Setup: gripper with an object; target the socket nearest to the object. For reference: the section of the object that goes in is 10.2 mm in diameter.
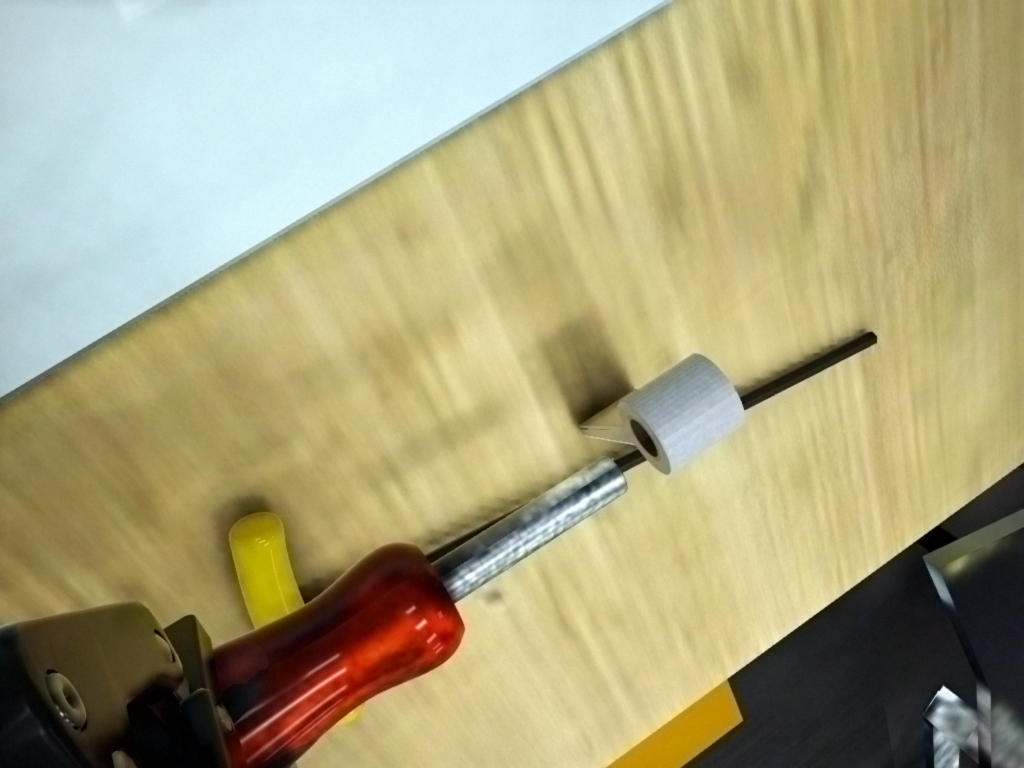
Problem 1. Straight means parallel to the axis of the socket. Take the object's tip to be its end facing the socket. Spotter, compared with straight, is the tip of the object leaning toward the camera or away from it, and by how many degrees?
Away from the camera, 7.8°
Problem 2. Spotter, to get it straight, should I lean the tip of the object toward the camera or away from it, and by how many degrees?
Toward the camera, 7.8°
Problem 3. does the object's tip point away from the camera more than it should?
yes
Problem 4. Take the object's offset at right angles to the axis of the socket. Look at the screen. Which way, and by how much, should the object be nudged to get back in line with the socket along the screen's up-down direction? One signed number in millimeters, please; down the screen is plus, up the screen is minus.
-3.3 mm
